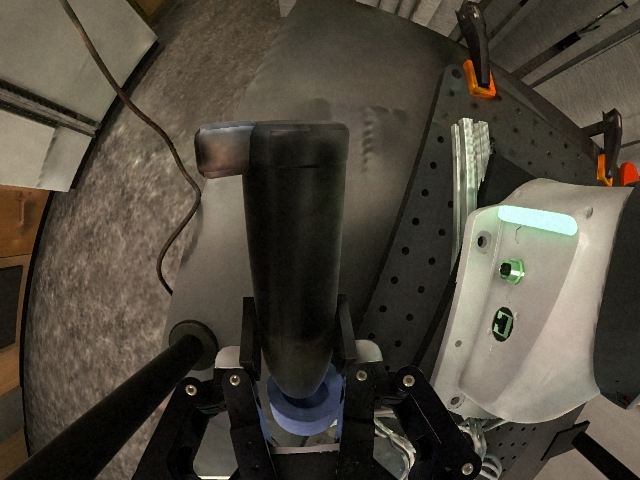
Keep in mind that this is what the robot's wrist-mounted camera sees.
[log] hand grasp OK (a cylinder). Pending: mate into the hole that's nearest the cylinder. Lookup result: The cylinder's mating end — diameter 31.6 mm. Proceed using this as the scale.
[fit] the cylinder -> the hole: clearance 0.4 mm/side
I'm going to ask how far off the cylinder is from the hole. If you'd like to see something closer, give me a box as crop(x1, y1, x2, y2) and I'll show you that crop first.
crop(180, 190, 450, 460)
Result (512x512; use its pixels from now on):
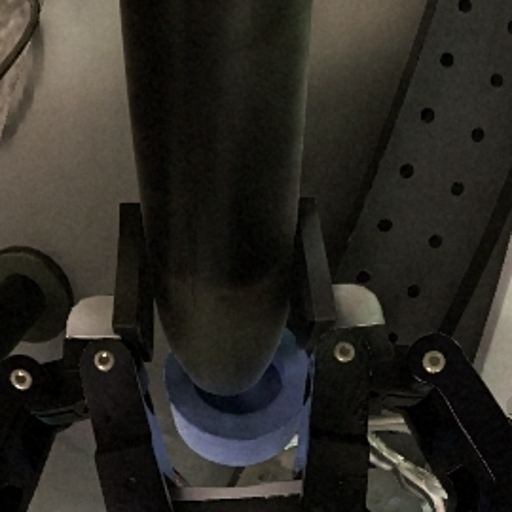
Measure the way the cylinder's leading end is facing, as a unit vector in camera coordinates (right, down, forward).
[-0.03, 0.89, 0.45]
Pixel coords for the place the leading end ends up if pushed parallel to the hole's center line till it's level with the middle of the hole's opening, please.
(225, 373)
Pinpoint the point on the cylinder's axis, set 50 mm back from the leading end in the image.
(221, 264)
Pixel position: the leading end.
(225, 367)
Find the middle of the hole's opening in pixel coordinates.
(237, 372)
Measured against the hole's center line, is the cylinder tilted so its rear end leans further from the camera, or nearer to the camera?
further
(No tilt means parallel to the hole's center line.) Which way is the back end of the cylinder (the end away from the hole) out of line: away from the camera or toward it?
Away from the camera
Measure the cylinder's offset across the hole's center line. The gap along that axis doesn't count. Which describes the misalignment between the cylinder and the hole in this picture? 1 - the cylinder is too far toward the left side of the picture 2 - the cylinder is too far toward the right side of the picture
1
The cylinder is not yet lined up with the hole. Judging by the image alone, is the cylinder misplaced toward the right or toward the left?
Toward the left
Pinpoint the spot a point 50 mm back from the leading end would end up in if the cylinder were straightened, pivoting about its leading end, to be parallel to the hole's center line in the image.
(223, 287)
